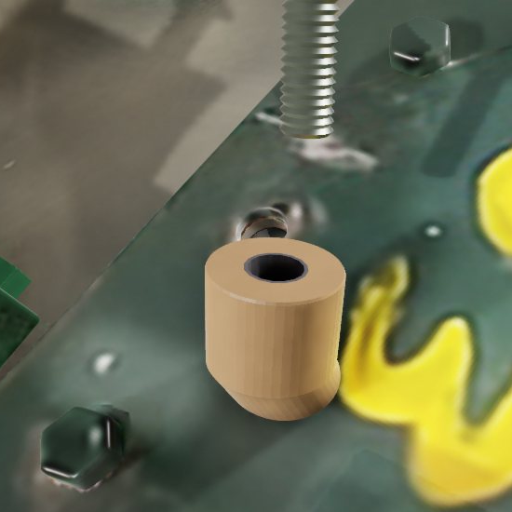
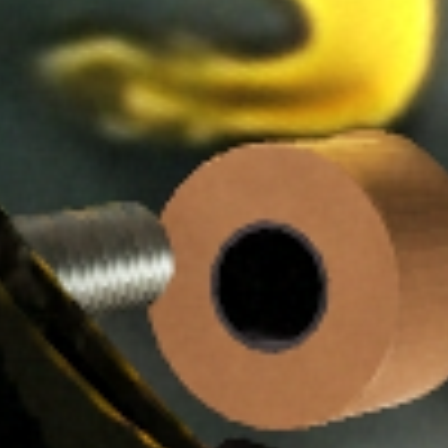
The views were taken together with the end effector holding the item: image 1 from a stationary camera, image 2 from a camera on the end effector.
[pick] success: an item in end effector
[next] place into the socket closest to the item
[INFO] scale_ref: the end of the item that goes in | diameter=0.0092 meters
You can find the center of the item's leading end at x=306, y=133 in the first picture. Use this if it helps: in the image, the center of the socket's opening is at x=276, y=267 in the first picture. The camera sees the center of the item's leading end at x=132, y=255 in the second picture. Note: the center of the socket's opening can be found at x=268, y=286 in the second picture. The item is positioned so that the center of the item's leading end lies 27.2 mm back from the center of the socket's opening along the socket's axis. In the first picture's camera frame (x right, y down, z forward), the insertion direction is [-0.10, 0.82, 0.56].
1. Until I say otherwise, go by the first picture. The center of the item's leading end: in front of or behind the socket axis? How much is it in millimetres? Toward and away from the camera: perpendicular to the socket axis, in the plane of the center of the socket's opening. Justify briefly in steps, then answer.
The first picture: leading end at x=306, y=133, socket at x=276, y=267
The second picture: leading end at x=132, y=255, socket at x=268, y=286
Let g be the gap along the axis, d the offset away from the first picture's camera, and s the offset to the right in the first picture
s ≈ 4.1 mm
In the first picture it looks 23.1 mm out along the axis: 0.89 g + 0.46 d - 0.01 s = 23.1
In the second picture it looks 11.0 mm out along the axis: 0.46 g + 0.88 d + 0.07 s = 11.0
Solving: g = 27.0 mm, d = -1.9 mm
Final answer: 1.9 mm in front
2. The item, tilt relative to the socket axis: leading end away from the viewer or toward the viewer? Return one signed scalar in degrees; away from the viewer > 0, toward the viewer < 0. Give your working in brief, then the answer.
Leading end at x=306, y=133
10 mm back along its center line: x=308, y=72
If it were straight, that would be at x=310, y=73
The difference has a component of 1.4 px away from the viewer
At about 1.51 px/mm, that's 1.4 / 1.51 = 0.9 mm
Its tail end leans asin(0.9 / 10) = 5° that way, so its leading end points toward the viewer
Final answer: -5
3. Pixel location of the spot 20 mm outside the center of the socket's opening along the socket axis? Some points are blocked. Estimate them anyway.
x=281, y=168
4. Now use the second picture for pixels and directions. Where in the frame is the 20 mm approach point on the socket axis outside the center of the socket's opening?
x=163, y=301
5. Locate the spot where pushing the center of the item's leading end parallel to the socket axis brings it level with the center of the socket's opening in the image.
x=278, y=240
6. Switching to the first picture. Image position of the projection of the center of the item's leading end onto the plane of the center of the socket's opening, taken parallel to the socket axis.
x=297, y=273
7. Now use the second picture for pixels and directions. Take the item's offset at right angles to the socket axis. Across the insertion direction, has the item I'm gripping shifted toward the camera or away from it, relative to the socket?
It has shifted toward the camera.
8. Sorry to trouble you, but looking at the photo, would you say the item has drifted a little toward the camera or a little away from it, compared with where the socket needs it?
toward
